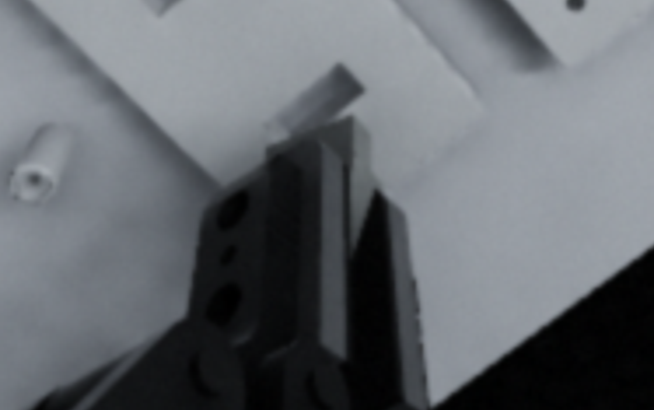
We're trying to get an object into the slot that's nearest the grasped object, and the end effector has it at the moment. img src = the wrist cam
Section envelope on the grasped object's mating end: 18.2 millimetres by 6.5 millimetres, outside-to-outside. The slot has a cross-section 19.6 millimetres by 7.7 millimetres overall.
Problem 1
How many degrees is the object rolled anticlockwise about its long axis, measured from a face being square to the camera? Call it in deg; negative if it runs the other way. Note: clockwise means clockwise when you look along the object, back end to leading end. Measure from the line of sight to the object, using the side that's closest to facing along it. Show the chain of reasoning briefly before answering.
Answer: Across its leading end, its midline runs from (274, 157) to (363, 125)
Square to the camera, that would run from (267, 138) to (369, 144)
So it's rolled about 33° anticlockwise
Answer: 33
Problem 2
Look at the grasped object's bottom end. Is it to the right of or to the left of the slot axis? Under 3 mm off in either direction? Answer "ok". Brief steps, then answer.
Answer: Leading end at (318, 141), slot at (313, 108)
Gap along the axis ≈ 10.2 mm
Pushed straight in, it lands at (316, 116)
Its miss has a component of 2.1 px to the right
Scale that way ≈ 5.31 px/mm
Offset = 2.1 / 5.31 = 0.4 mm
Answer: ok
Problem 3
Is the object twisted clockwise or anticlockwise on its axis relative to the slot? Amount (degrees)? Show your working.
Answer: Across its leading end, its midline runs from (274, 157) to (363, 125)
Matched to the slot, that would run from (280, 162) to (357, 119)
So it's rolled about 10° clockwise
Answer: Clockwise, 10 degrees
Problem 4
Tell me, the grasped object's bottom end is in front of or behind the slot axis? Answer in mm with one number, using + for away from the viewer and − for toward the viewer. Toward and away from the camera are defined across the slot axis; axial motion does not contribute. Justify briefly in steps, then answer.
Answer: Leading end at (318, 141), slot at (313, 108)
Gap along the axis ≈ 10.2 mm
Pushed straight in, it lands at (316, 116)
Its miss has a component of 7.8 px away from the viewer
Scale that way ≈ 4.85 px/mm
Offset = 7.8 / 4.85 = 1.6 mm
Answer: 1.6
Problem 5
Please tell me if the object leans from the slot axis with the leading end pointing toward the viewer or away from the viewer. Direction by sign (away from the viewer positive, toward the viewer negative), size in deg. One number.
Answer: -20
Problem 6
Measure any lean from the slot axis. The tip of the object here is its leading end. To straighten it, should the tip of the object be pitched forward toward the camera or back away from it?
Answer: The tip should be pitched back away from the camera.
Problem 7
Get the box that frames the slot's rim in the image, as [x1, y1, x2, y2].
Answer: [261, 62, 366, 153]
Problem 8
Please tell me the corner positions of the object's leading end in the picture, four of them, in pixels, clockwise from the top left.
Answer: (265, 147), (354, 113), (371, 136), (284, 168)
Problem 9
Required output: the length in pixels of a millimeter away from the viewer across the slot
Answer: 4.9
